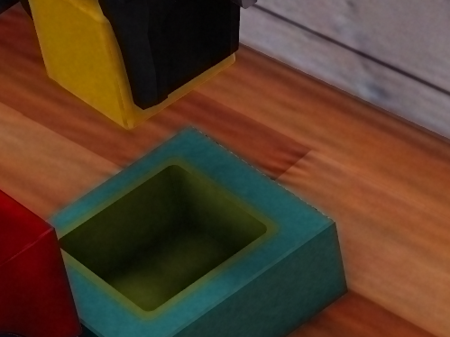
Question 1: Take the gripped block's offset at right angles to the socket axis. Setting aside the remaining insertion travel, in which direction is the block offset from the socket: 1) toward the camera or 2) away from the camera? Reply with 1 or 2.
2
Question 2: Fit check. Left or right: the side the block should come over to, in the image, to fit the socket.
Left
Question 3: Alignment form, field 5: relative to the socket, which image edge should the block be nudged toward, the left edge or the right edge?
Left edge
